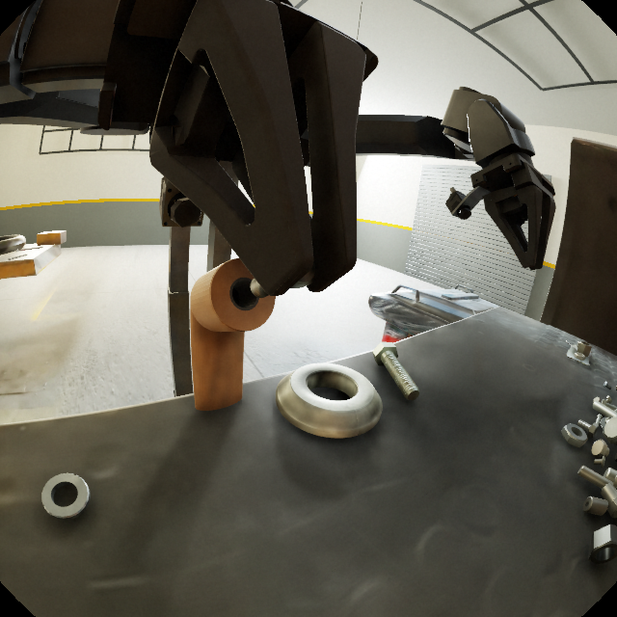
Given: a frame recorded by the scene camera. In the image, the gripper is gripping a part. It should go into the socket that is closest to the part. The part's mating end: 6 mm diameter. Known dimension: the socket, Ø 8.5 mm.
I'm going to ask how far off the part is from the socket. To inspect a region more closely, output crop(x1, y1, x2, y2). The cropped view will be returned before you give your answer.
crop(180, 250, 280, 350)
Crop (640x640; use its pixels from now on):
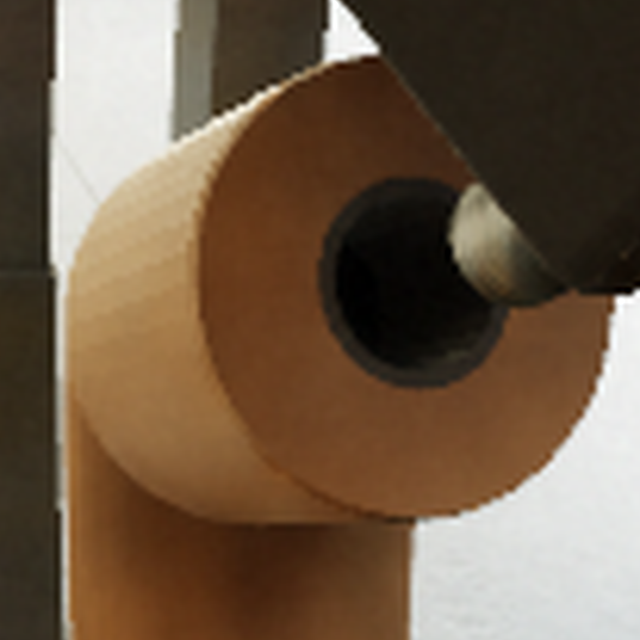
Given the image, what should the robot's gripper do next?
Tilt the part's back end 7° down in the image, pivoting on its leading end. Then slide it straight in.
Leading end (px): [504, 247]
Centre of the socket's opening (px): [417, 282]
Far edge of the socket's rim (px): [492, 262]
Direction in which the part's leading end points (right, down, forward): [-0.58, 0.18, 0.80]
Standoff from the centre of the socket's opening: 8.9 mm
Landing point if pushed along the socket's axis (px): [412, 272]
